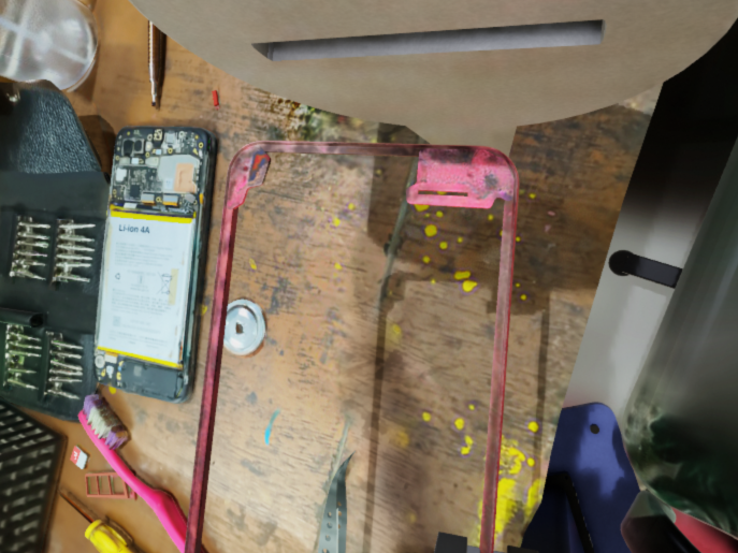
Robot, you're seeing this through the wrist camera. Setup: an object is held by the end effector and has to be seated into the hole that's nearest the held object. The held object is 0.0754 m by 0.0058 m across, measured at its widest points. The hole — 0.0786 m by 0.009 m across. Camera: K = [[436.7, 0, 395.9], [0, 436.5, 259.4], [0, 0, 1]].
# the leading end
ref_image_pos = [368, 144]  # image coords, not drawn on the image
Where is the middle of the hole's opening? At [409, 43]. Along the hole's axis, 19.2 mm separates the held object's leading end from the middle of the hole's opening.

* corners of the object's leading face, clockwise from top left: [243, 138], [503, 143], [501, 151], [254, 145]
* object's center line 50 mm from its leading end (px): [350, 342]
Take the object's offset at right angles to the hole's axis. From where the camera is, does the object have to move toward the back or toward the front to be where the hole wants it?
front
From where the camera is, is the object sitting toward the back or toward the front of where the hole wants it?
back
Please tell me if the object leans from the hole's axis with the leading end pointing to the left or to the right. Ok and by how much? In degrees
left, 1 degree
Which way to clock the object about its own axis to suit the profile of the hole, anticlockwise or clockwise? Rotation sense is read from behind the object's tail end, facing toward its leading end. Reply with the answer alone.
anticlockwise
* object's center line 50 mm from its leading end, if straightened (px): [347, 339]
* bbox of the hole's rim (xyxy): [248, 19, 608, 61]
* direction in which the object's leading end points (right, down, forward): [0.09, -0.99, 0.06]
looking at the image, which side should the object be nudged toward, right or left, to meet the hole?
right
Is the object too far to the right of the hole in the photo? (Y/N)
N
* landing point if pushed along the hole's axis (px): [377, 69]
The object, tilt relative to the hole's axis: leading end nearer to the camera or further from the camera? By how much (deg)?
further, 4 degrees
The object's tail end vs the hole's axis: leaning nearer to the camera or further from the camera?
nearer
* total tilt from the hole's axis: 4 degrees
